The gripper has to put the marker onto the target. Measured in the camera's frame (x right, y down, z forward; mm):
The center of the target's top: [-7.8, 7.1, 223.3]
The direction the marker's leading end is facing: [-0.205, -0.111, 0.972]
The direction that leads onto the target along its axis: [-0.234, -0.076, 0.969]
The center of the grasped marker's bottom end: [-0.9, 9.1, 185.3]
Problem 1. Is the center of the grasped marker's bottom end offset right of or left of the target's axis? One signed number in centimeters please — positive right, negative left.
-0.22
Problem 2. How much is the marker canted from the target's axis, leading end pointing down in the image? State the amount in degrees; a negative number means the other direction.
-2
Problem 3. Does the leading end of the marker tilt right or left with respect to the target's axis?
right
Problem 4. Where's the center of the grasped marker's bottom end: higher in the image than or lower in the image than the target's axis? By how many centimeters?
higher, 0.10 cm
